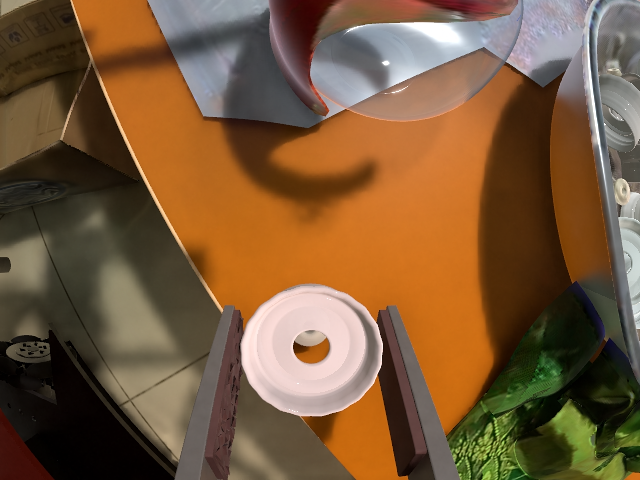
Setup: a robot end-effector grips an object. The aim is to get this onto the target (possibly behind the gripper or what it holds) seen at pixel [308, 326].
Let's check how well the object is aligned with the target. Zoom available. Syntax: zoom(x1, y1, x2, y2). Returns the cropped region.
zoom(240, 270, 390, 420)
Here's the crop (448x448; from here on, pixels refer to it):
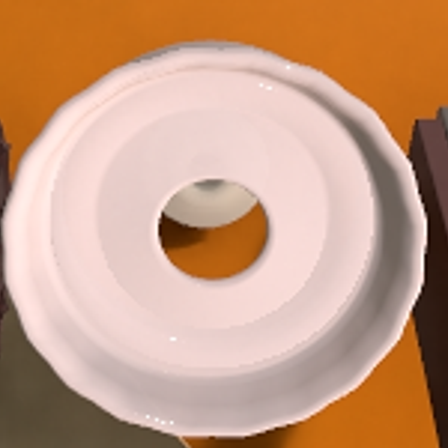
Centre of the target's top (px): (205, 169)
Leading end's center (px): (209, 194)
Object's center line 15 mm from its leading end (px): (212, 234)
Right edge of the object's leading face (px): (366, 191)
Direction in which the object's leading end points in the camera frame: [-0.05, -0.02, 1.00]
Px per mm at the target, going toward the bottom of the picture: 7.3
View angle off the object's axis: 18°
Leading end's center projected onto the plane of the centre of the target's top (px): (209, 192)
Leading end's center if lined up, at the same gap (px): (205, 171)

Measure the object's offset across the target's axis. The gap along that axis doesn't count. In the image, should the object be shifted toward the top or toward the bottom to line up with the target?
Toward the top

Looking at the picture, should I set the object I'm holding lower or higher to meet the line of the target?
higher

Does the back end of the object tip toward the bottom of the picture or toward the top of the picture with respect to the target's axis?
Down
